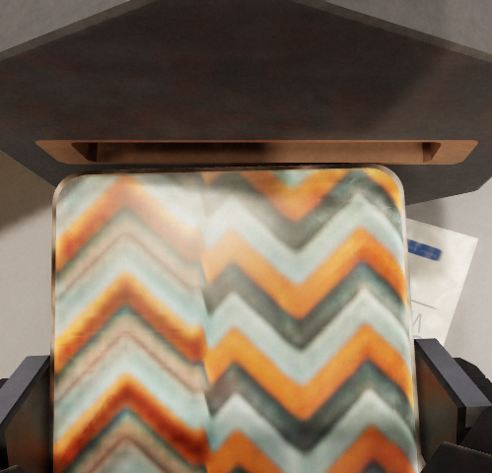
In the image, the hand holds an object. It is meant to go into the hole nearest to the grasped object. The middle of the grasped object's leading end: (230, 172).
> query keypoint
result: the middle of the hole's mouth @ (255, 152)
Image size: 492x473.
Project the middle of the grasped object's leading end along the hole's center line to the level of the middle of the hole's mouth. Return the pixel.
(230, 162)

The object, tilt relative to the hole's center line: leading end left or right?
left

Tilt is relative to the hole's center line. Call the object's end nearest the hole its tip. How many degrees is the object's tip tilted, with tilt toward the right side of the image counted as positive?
-3°

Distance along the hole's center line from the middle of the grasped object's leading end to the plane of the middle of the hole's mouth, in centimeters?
0.24 cm

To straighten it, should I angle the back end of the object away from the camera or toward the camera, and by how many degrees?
Toward the camera, 2 degrees

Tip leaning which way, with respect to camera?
Toward the camera.

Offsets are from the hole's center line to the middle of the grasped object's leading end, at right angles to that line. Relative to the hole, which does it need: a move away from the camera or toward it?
toward

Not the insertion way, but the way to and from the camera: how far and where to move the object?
8.1 mm closer to the camera

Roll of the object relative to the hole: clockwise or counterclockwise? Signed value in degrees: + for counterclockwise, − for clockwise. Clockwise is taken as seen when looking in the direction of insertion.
-5

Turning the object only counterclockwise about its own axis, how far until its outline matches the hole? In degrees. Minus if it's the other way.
5

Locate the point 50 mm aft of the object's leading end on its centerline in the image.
(236, 385)
